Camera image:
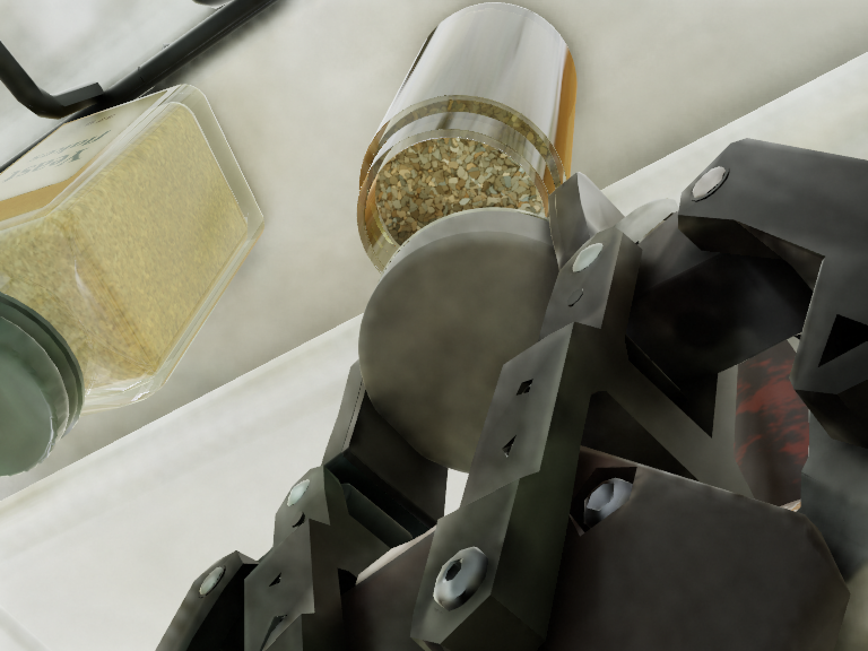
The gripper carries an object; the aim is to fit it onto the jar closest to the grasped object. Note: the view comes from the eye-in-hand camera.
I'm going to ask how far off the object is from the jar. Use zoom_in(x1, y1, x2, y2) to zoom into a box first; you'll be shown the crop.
zoom_in(330, 10, 800, 480)
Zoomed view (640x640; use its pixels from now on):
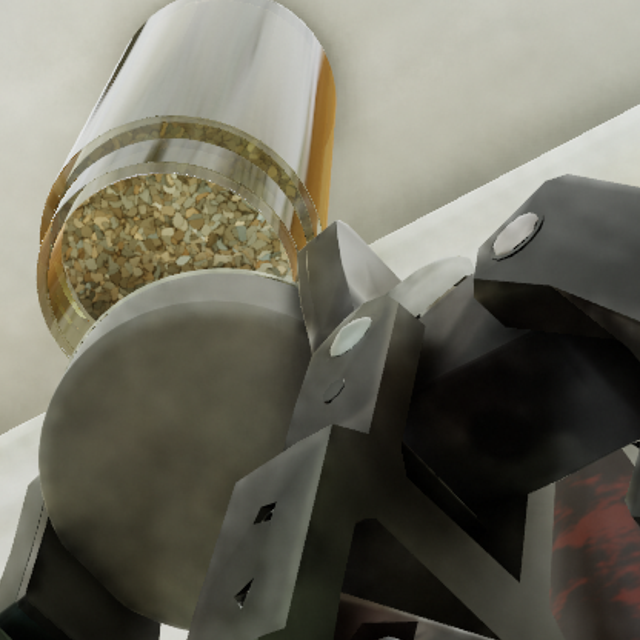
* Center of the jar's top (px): (169, 292)
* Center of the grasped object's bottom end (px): (227, 435)
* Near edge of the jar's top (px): (195, 164)
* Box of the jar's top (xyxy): [36, 162, 306, 409]
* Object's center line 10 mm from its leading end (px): (219, 467)
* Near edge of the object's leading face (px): (268, 272)
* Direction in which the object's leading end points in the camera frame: [0.15, -0.39, 0.91]
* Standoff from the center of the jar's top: 25.4 mm
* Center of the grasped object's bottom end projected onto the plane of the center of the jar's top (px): (243, 342)
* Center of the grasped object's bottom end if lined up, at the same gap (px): (143, 380)
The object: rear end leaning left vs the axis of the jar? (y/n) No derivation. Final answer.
Yes
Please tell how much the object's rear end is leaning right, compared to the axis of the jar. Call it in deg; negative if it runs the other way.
-1.9
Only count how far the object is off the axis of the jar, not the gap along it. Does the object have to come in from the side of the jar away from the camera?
Yes
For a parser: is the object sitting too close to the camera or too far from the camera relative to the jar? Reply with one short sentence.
It is too far from the camera.
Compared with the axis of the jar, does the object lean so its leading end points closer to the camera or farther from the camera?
Farther
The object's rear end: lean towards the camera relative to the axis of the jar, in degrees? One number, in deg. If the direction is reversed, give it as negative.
8.5
